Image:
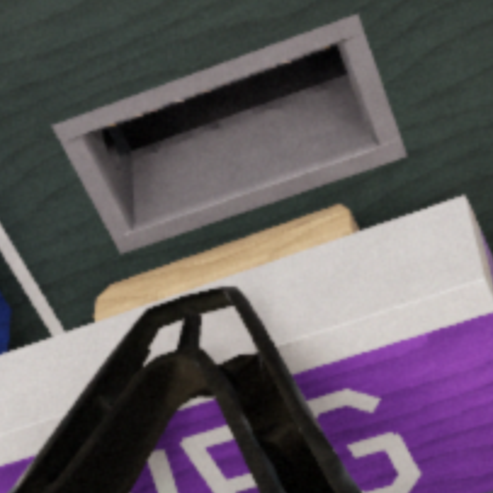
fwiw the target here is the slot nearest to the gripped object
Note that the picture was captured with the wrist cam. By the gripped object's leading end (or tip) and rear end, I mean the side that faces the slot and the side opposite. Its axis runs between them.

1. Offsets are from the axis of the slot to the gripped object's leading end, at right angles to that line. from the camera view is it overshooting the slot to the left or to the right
to the left
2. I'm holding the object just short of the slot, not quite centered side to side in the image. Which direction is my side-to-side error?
Leftward.
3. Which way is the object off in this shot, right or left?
It's off to the left.
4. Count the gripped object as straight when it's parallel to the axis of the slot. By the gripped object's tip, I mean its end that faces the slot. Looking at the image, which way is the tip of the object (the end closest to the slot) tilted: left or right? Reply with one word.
right
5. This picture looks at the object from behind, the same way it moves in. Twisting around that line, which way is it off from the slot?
Counterclockwise.
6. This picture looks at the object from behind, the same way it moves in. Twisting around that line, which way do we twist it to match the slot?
Clockwise.
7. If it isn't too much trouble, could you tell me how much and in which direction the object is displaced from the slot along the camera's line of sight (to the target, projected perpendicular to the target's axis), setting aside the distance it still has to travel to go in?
10.6 mm away from the camera
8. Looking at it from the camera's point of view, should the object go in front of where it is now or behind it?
front
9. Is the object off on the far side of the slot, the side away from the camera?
Yes
